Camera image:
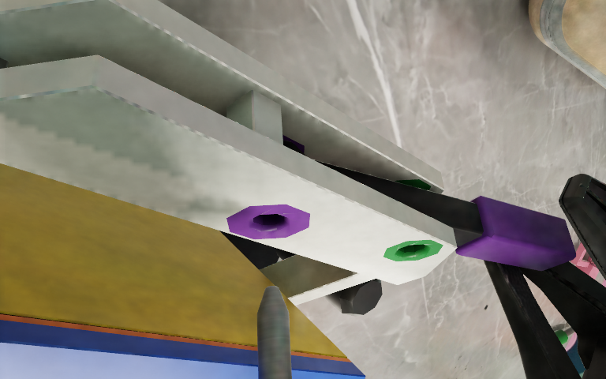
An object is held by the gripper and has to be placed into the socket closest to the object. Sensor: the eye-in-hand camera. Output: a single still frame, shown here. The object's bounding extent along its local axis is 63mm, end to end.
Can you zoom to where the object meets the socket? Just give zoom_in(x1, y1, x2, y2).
zoom_in(100, 99, 380, 379)
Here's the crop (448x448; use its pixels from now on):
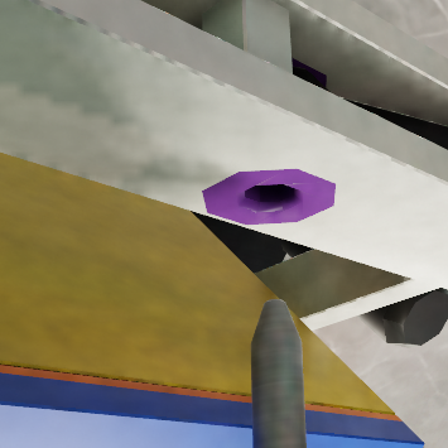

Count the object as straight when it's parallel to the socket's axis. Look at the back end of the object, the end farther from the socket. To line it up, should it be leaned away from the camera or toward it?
Toward it

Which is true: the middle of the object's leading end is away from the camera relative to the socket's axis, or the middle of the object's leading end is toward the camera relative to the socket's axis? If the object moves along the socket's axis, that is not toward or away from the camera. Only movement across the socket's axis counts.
Toward

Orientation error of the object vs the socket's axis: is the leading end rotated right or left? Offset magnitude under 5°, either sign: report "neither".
neither

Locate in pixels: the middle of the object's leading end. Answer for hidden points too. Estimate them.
(274, 301)

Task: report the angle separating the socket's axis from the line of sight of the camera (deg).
66

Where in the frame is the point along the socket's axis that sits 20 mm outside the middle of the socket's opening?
(277, 350)

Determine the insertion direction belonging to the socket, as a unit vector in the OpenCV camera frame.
[-0.07, -0.88, 0.46]

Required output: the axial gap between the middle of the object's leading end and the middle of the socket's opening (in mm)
15

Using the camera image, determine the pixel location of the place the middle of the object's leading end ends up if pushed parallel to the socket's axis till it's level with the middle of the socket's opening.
(269, 188)
